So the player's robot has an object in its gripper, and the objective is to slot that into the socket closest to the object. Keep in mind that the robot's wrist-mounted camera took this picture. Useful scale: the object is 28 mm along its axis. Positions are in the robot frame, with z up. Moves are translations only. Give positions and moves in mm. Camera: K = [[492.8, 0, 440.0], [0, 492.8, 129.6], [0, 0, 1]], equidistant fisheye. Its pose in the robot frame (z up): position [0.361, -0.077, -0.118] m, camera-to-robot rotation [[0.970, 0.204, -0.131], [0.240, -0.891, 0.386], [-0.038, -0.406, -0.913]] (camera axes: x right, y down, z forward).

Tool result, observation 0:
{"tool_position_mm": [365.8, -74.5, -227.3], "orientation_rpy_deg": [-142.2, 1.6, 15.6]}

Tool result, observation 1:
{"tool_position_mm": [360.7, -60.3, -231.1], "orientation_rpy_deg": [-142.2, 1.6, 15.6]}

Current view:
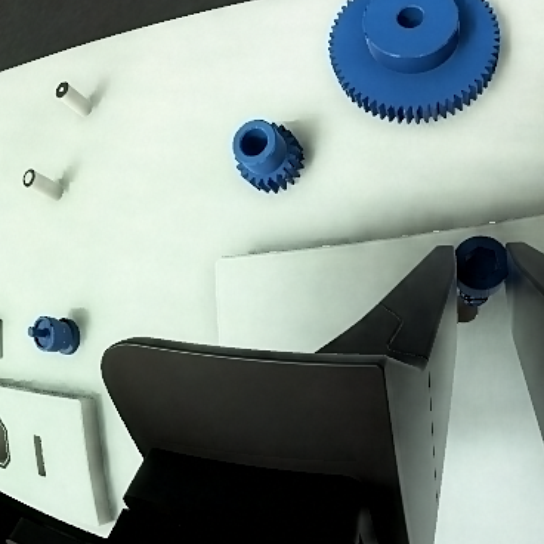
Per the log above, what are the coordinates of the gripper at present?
[360.7, -60.3, -231.1]
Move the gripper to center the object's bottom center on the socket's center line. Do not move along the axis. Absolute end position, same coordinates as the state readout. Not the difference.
[358.7, -64.5, -231.1]
